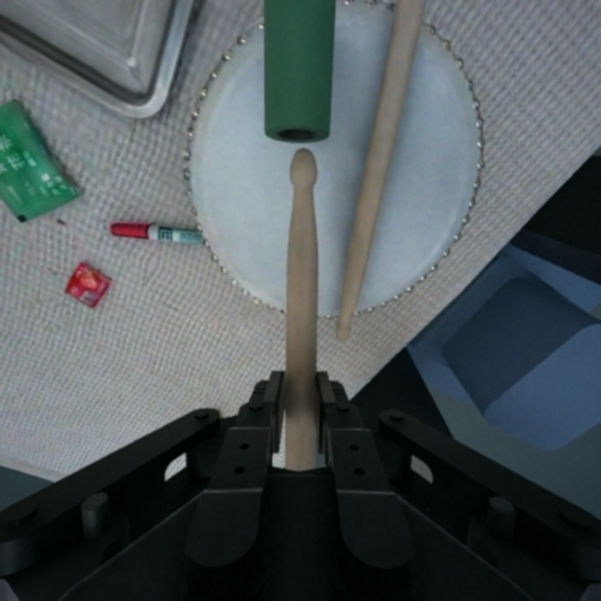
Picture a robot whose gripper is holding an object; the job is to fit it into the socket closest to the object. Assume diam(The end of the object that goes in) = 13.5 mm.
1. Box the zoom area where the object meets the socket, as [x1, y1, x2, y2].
[250, 120, 400, 270]
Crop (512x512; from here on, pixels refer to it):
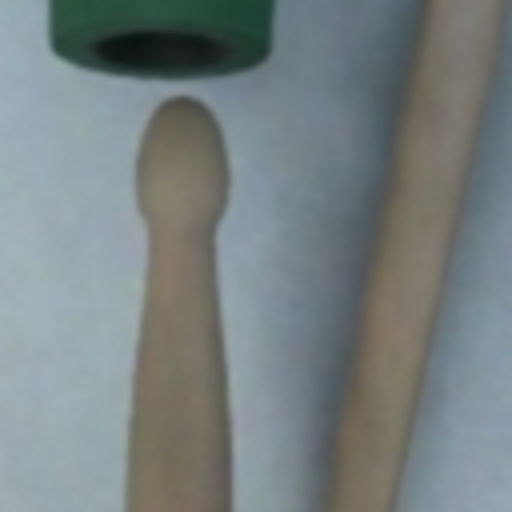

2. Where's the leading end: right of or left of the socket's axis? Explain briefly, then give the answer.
Leading end at x=183, y=101, socket at x=160, y=52
Gap along the axis ≈ 6.0 mm
Pushed straight in, it lands at x=184, y=53
Its miss has a component of 23.5 px right
Scale that way ≈ 7.24 px/mm
Offset = 23.5 / 7.24 = 3.2 mm
Answer: right

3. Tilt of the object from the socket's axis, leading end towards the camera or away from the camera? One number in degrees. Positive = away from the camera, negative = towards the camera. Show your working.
If it were straight, the object would be seen about 78° from end-on
It's seen about 66° from end-on
Its back end leans 78 - 66 = 12° towards the camera, so its leading end points away from the camera
Answer: 12
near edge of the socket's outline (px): x=160, y=32
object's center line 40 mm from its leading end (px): x=180, y=390
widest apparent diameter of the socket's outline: 132 px
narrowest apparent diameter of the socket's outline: 37 px
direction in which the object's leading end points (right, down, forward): [0.01, -1.00, -0.06]
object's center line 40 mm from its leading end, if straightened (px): x=175, y=393
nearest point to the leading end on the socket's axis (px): x=159, y=100
